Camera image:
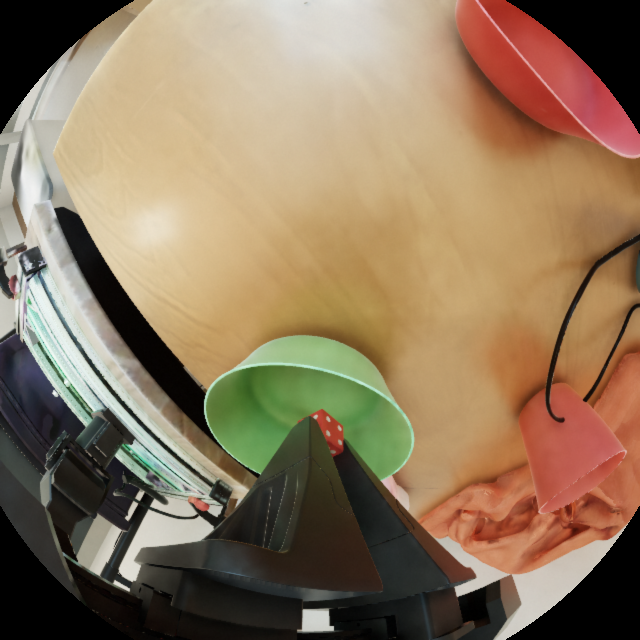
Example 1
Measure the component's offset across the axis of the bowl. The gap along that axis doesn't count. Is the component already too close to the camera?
Yes
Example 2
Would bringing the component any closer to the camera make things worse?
Yes
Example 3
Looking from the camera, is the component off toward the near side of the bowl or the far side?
Near side
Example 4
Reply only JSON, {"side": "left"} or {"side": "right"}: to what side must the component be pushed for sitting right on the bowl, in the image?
{"side": "left"}
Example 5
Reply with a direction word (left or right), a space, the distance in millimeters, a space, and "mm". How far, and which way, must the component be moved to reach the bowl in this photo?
left 5.7 mm
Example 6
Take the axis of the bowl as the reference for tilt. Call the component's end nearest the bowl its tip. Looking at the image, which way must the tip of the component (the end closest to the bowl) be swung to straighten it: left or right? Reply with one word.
right
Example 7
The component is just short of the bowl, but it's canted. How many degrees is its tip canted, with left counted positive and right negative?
+5°
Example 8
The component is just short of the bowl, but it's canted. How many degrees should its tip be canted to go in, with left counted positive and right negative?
-5°
